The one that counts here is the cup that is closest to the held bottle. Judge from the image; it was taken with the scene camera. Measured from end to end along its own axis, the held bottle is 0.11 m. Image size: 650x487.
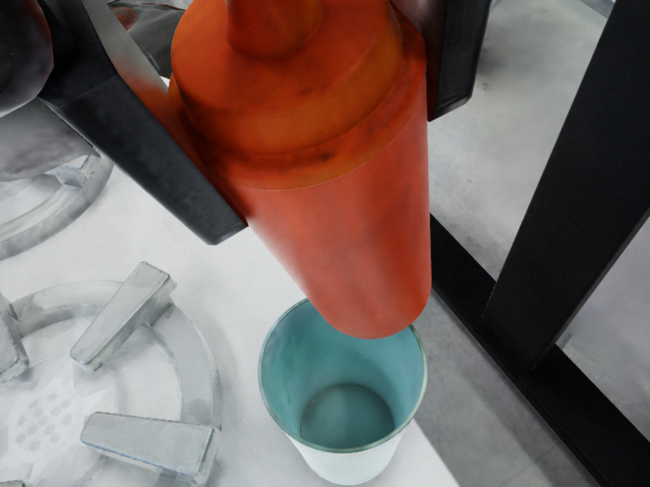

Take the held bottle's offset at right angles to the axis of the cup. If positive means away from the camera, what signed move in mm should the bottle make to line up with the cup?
-20.6 mm
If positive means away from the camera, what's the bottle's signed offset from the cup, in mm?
+20.6 mm
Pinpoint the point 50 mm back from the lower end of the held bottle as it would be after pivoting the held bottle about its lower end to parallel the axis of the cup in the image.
(374, 150)
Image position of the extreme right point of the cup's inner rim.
(423, 362)
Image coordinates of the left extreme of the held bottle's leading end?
(312, 285)
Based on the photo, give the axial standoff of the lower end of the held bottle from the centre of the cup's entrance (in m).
0.0095 m
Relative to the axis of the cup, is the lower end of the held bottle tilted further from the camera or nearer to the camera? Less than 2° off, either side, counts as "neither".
Further
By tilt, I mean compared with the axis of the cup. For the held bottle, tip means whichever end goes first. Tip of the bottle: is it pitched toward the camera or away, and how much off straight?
Away, 12°
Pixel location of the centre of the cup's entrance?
(341, 362)
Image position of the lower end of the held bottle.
(370, 281)
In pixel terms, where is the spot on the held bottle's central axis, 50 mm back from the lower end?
(338, 194)
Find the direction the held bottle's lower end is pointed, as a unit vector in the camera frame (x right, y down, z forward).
[0.21, 0.41, 0.89]
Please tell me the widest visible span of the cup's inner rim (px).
162 px
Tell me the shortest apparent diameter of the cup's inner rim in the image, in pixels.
154 px
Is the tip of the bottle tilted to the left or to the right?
The tip is tilted to the right.
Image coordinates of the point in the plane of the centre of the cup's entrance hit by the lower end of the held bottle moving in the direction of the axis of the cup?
(370, 297)
